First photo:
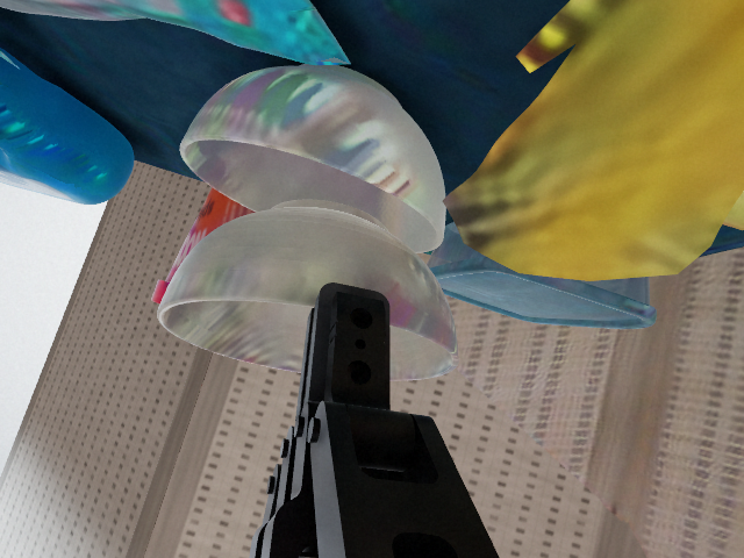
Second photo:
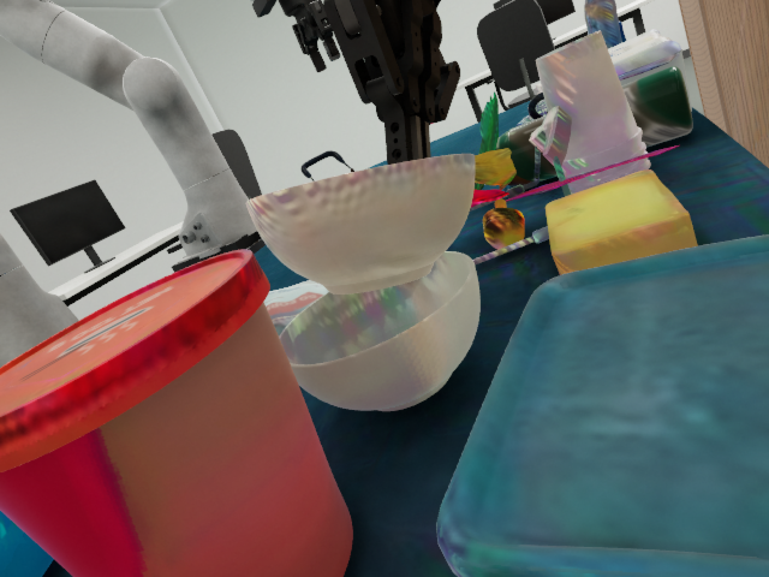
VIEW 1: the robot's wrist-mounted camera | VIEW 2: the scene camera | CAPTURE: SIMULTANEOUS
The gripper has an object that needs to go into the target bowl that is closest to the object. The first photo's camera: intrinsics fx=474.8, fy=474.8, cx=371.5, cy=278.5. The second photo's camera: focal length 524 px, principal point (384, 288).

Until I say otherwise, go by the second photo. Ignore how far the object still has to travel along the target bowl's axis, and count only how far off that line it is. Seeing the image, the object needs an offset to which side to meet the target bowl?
The left

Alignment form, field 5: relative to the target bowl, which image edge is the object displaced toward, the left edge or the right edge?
Right edge

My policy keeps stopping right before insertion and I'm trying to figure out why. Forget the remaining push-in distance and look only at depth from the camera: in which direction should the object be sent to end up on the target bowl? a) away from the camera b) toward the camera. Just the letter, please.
a

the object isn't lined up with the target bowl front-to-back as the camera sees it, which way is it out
forward, toward the camera

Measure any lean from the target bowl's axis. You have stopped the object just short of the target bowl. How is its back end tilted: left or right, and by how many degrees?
Right, 13°

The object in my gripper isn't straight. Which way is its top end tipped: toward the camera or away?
Away from the camera.

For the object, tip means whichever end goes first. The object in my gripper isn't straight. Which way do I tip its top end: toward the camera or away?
Toward the camera.
